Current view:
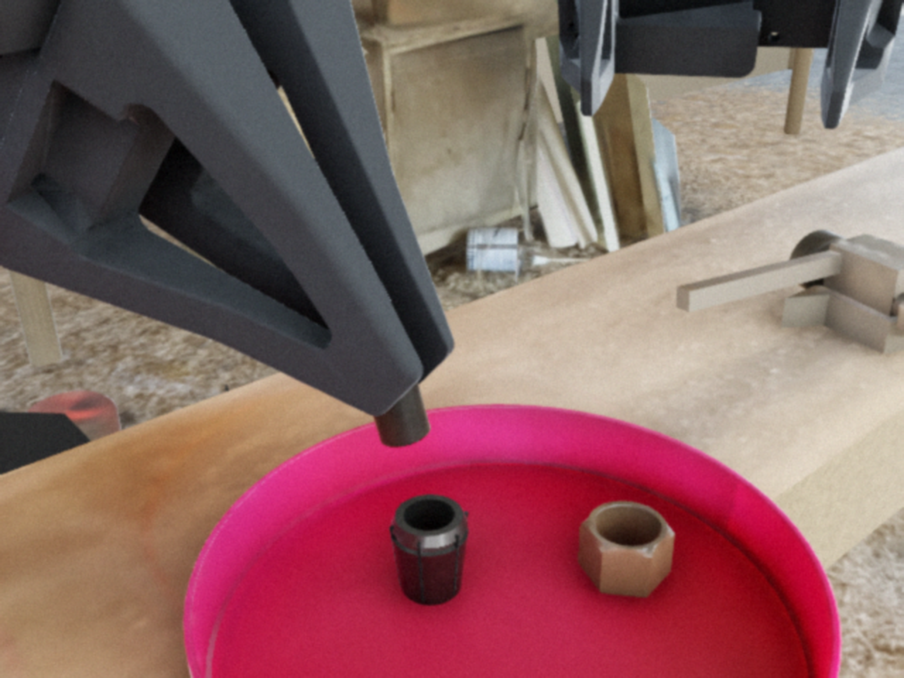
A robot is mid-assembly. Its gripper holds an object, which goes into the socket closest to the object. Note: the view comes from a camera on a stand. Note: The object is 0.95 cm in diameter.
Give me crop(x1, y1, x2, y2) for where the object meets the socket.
crop(260, 330, 530, 600)
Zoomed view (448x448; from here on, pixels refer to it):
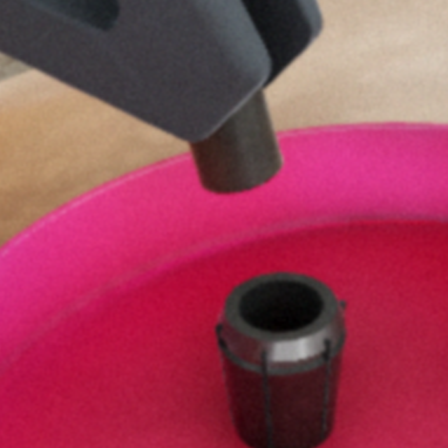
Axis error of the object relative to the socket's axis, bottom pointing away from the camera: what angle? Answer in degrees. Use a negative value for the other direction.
-7.8
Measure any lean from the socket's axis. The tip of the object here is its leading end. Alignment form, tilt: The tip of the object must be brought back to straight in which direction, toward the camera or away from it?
The tip must be brought back 7.8° away from the camera.
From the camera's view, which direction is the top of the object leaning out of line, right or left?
Left
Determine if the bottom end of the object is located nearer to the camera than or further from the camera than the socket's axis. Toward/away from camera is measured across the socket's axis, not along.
Nearer
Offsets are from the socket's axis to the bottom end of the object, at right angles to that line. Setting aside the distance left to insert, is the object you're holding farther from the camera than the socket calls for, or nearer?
Nearer
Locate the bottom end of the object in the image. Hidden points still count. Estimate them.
x=242, y=175
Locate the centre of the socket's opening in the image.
x=280, y=305
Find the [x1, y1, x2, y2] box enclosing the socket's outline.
[238, 280, 323, 332]
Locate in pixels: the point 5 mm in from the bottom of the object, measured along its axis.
x=231, y=135
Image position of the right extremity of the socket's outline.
x=323, y=303
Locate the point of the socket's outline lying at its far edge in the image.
x=279, y=280
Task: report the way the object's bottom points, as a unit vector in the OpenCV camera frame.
[0.24, 0.92, 0.32]
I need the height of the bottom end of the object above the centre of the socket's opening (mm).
20.9 mm
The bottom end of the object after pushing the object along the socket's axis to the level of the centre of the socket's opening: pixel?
x=249, y=326
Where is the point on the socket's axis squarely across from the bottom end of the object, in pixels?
x=275, y=156
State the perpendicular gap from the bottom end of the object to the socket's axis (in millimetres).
5.3 mm
